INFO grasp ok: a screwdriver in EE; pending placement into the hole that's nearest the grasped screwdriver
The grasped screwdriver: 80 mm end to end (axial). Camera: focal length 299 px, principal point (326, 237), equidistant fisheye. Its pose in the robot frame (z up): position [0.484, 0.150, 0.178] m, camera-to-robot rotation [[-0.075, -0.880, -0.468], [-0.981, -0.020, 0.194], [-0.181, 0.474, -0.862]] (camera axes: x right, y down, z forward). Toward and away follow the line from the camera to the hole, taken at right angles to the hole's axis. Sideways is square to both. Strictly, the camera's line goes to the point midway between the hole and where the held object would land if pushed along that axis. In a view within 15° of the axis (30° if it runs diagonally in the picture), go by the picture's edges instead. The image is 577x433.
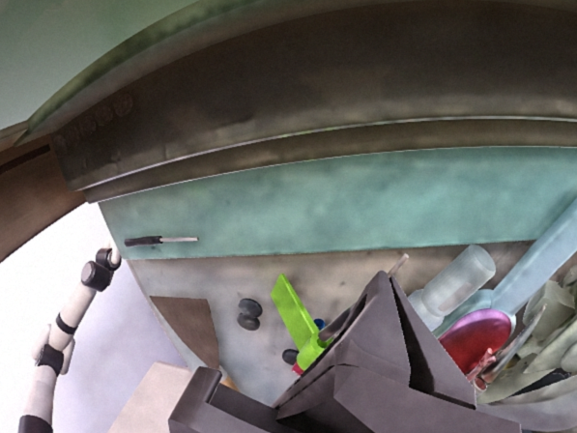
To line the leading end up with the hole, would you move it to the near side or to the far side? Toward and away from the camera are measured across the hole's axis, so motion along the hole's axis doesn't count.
Far side

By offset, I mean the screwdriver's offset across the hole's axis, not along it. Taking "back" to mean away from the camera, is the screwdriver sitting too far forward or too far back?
too far forward

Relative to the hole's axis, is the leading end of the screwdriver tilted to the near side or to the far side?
Far side

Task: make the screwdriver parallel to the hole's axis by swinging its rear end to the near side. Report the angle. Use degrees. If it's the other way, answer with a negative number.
-3

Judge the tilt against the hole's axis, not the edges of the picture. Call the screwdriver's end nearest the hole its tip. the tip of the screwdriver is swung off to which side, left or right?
left

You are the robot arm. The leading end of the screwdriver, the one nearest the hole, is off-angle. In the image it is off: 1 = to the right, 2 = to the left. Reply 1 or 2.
2

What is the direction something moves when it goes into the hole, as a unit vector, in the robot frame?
[-0.87, 0.49, 0.00]

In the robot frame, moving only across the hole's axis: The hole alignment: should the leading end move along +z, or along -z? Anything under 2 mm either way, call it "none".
-z

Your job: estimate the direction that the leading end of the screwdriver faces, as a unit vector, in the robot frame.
[-0.77, 0.63, -0.11]

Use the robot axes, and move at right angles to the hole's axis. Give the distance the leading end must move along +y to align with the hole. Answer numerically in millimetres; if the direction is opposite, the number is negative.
-3.2

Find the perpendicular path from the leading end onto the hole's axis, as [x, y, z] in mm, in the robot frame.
[-1.8, -3.2, -3.1]

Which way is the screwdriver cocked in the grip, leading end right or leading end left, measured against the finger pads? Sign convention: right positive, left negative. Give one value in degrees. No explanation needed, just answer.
-8

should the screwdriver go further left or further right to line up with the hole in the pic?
further right
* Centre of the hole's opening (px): (323, 343)
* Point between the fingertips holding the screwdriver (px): (380, 280)
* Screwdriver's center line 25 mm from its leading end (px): (347, 318)
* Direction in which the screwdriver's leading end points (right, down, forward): [-0.54, 0.61, 0.58]
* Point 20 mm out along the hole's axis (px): (336, 325)

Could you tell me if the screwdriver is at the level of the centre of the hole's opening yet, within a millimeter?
No
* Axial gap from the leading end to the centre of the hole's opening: 9.5 mm
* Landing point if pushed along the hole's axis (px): (317, 344)
